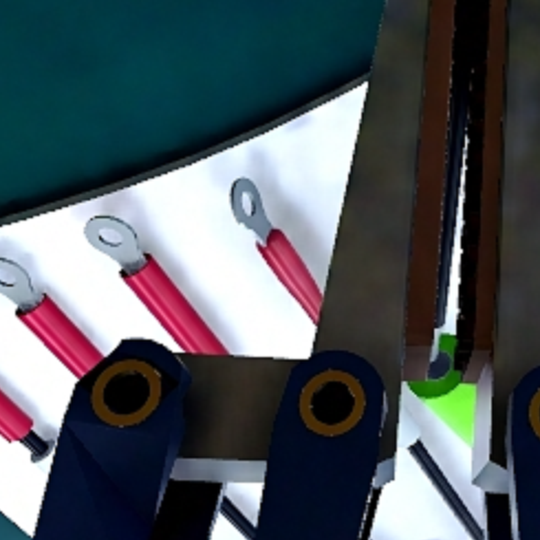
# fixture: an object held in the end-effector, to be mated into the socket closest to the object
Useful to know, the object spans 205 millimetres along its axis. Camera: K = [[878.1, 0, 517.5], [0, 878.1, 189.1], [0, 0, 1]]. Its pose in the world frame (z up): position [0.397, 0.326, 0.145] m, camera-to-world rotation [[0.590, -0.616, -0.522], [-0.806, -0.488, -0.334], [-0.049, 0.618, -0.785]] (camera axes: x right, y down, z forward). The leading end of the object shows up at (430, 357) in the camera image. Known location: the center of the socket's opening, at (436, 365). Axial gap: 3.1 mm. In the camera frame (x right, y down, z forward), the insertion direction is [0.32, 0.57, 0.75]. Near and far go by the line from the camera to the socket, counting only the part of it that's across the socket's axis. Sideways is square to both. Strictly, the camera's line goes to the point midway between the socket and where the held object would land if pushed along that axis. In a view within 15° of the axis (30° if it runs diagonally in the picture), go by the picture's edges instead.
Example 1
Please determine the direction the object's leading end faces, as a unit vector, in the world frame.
[-0.88, -0.48, 0.01]
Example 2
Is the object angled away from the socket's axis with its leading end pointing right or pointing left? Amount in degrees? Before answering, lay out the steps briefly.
Leading end at (430, 357)
50 mm back along its center line: (452, 139)
If it were straight, that would be at (292, 208)
The difference has a component of 165.6 px right
At about 6.74 px/mm, that's 165.6 / 6.74 = 24.6 mm
Its rear end leans asin(24.6 / 50) = 29° that way, so its leading end points left
Final answer: Left, 29°
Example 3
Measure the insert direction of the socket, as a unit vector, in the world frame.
[-0.55, -0.79, -0.25]
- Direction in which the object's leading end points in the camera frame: [-0.13, 0.78, 0.61]
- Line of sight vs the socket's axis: 35°
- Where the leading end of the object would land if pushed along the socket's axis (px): (437, 364)
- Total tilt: 30°
